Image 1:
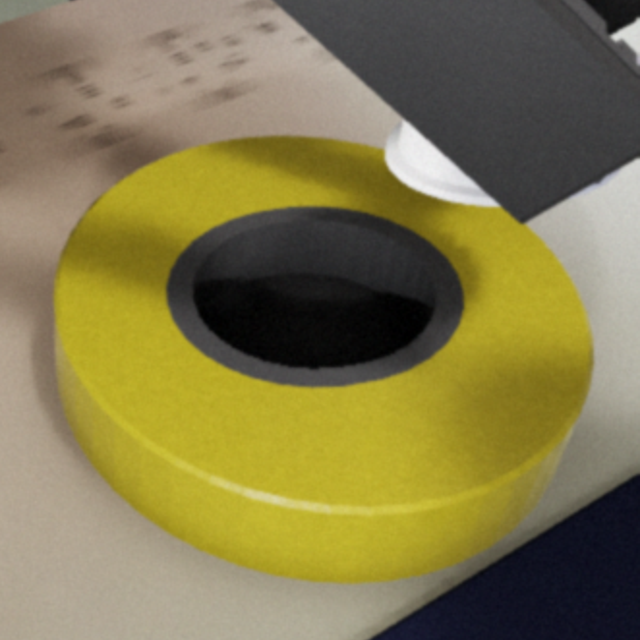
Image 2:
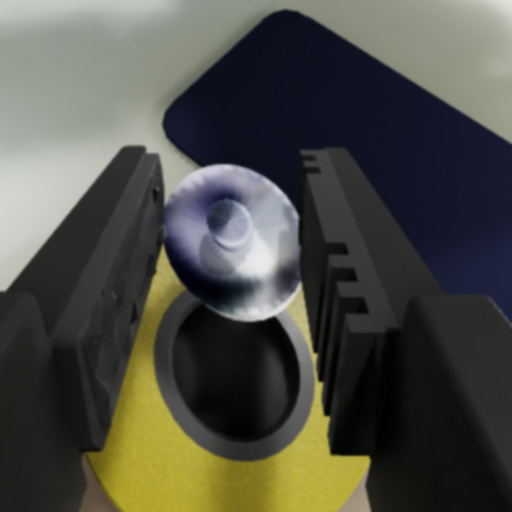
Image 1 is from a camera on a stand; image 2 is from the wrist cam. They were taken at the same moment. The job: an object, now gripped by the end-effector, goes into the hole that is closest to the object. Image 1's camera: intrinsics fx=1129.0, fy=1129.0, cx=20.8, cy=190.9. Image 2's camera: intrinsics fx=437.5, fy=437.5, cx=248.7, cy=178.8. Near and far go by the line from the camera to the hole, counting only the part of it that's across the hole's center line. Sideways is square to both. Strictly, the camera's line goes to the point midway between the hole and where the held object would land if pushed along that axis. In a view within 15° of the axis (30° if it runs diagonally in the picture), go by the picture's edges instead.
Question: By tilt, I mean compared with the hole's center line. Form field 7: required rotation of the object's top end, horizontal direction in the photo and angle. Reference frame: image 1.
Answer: Right, 7°

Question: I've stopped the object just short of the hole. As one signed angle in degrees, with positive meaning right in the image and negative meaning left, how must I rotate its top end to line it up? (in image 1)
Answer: 7°

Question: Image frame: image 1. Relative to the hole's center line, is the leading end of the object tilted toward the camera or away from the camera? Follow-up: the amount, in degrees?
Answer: toward, 5°

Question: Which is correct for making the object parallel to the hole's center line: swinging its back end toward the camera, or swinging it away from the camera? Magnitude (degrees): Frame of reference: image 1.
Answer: toward, 5°
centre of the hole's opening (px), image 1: (313, 289)
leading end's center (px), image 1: (503, 150)
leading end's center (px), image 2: (238, 249)
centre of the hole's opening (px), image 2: (234, 362)
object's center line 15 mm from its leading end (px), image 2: (235, 232)
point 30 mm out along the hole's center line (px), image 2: (245, 352)
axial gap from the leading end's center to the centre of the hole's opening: 2.57 cm
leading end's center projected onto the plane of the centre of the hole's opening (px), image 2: (231, 281)
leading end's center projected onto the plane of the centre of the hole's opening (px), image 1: (454, 318)

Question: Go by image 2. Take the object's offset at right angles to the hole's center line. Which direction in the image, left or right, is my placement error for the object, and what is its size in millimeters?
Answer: Left, 0.9 mm

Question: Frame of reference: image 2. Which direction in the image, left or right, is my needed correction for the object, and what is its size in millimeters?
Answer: Right, 0.9 mm
